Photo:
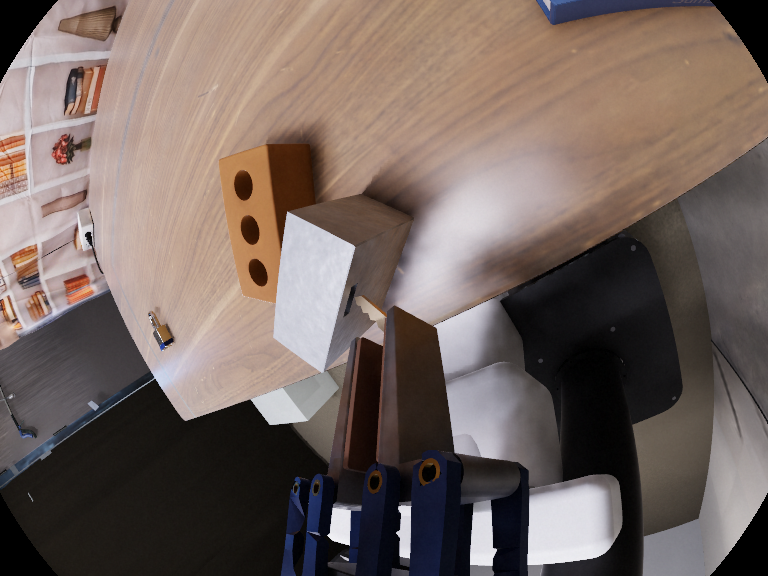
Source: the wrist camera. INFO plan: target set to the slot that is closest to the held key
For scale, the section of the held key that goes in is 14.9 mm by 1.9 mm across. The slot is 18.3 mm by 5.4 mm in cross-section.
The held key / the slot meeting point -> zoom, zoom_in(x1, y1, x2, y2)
zoom_in(320, 250, 420, 350)
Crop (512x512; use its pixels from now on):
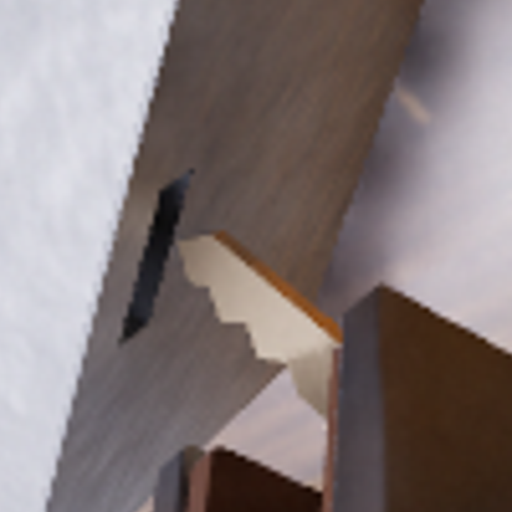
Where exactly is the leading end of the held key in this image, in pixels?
(183,237)
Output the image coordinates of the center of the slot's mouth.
(154,260)
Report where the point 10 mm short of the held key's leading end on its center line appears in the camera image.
(260,306)
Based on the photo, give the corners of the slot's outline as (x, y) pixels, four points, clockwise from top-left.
(161,189), (193,167), (148,323), (117,349)
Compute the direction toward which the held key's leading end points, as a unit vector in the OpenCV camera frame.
[-0.71, -0.59, 0.39]
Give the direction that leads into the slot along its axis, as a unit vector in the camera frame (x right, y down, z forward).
[-0.85, -0.47, 0.26]
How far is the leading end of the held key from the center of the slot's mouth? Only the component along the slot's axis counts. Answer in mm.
1 mm
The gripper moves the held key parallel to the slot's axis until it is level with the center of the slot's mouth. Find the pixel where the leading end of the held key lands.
(171,230)
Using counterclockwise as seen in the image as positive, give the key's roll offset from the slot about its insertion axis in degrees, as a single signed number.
-5
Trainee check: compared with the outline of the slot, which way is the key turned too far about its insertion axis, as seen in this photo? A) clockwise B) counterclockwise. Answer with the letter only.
A
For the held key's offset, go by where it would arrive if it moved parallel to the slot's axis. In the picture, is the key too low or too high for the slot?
It's too high in the picture.
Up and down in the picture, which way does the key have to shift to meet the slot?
Down
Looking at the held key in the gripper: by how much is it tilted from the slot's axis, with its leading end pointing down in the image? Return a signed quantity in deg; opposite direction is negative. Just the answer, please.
-11
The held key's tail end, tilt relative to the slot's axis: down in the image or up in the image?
Down
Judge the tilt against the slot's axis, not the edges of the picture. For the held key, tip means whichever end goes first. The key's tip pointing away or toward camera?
away
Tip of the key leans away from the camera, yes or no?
Yes
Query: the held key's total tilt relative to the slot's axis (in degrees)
13
